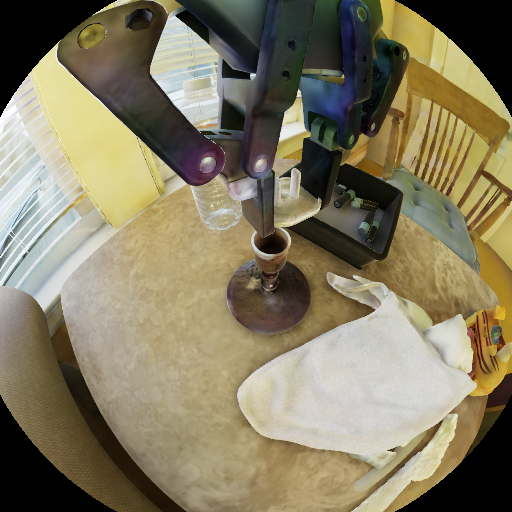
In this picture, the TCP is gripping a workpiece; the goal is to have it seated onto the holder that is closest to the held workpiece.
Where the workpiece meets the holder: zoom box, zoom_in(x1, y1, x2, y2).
zoom_in(230, 150, 380, 300)
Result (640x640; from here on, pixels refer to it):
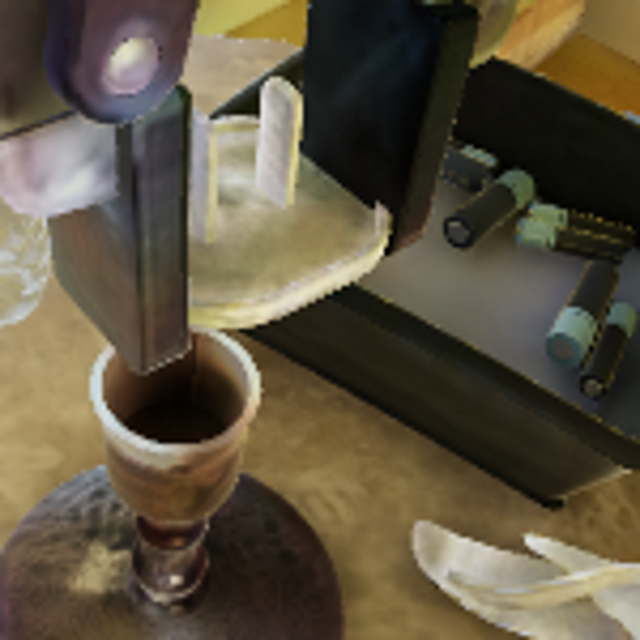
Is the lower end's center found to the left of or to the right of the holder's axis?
Right
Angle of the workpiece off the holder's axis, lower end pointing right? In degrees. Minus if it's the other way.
1
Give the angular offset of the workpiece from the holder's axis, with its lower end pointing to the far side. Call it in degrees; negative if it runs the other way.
1
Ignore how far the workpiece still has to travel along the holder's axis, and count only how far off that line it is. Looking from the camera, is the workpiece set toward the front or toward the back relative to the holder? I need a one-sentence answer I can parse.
It is set toward the front.
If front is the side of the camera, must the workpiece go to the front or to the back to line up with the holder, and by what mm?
To the back, 6 mm.
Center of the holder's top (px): x=176, y=383
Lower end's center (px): x=235, y=220
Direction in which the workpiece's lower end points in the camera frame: [0.05, 0.56, 0.83]
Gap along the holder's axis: 42 mm
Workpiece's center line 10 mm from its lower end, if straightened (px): x=240, y=158
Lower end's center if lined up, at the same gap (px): x=183, y=187
